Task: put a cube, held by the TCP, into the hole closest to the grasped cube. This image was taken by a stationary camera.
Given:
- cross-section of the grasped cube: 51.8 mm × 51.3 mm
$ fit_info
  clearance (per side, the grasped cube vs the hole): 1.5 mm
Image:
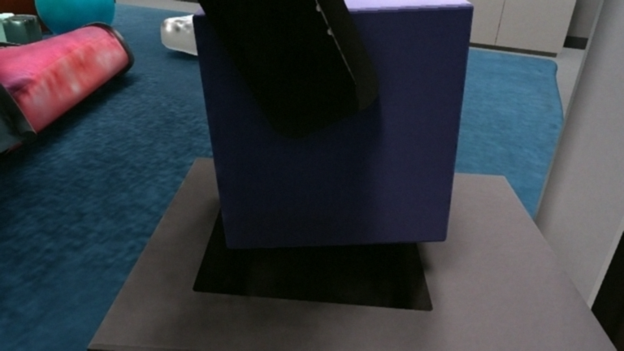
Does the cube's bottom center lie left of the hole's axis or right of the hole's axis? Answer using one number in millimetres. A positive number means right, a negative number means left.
3.0

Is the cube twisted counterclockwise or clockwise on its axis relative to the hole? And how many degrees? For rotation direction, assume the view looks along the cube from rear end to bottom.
Counterclockwise, 4°

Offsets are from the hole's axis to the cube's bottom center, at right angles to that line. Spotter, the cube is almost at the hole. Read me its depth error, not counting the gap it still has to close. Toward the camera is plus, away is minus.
-8.0 mm

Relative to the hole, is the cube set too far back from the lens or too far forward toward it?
Too far back from the lens, 8.0 mm.

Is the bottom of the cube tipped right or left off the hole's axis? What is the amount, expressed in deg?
Right, 5°

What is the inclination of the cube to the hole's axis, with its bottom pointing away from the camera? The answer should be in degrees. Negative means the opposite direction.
1

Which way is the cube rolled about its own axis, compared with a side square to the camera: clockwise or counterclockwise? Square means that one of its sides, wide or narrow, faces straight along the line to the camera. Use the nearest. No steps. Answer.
Counterclockwise

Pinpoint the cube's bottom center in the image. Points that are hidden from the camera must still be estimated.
(327, 191)

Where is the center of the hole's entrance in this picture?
(313, 231)

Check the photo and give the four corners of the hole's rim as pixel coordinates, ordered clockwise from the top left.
(231, 177), (403, 187), (433, 310), (184, 294)

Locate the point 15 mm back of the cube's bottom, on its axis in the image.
(325, 141)

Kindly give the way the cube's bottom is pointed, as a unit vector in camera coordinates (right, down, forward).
[0.04, 0.88, 0.48]

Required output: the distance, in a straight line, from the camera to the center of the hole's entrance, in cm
13.0 cm

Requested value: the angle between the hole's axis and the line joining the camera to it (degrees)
55°

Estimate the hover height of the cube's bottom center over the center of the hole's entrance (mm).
8.2 mm

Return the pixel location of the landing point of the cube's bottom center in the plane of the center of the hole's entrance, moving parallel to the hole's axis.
(325, 216)
